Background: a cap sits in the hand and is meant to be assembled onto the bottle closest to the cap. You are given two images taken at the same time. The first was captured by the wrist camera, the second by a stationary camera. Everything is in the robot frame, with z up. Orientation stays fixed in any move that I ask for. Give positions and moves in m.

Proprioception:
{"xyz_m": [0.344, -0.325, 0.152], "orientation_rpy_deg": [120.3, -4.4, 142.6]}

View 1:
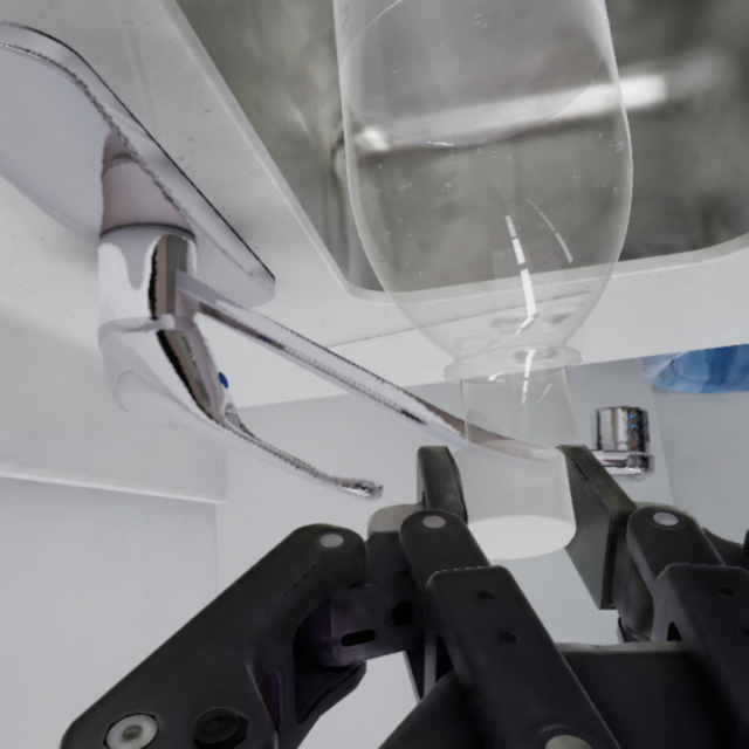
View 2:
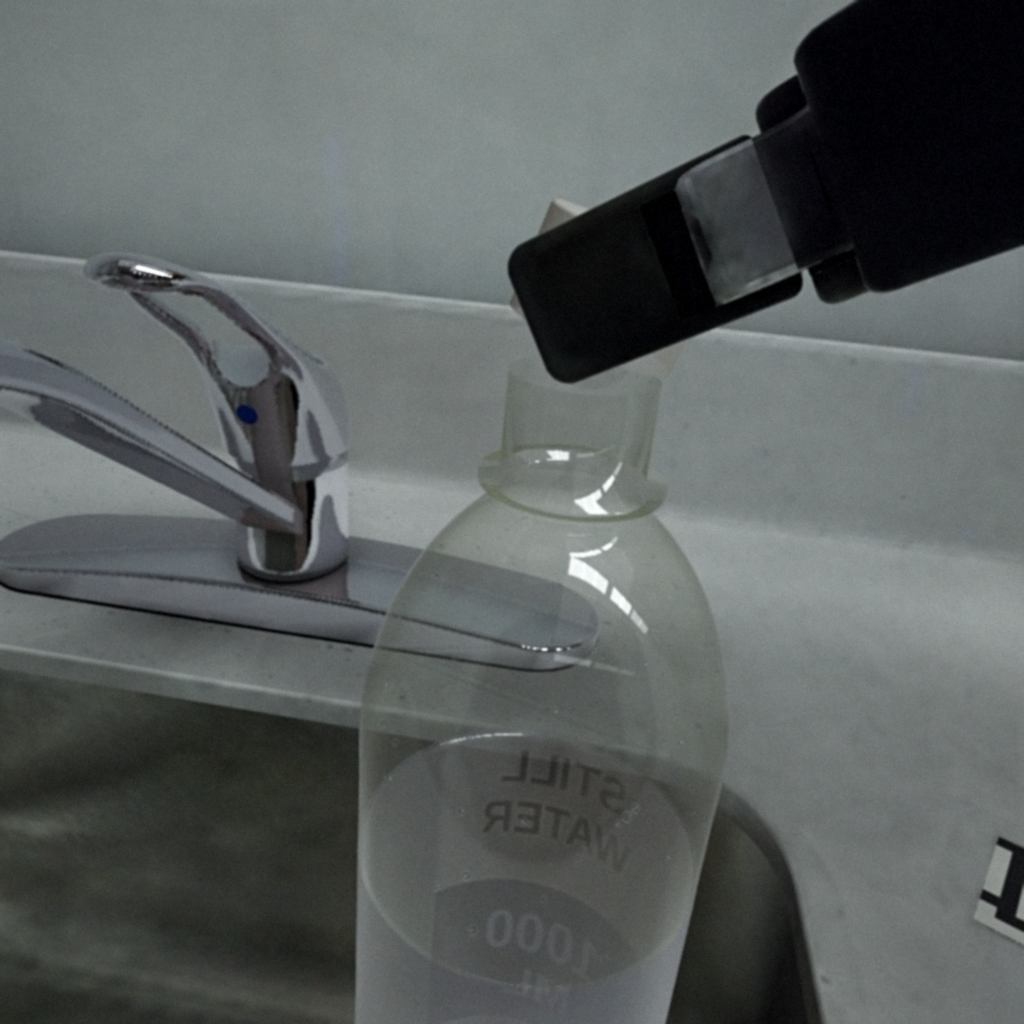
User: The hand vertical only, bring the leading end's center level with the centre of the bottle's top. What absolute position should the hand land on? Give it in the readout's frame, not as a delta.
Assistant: [0.344, -0.325, 0.129]
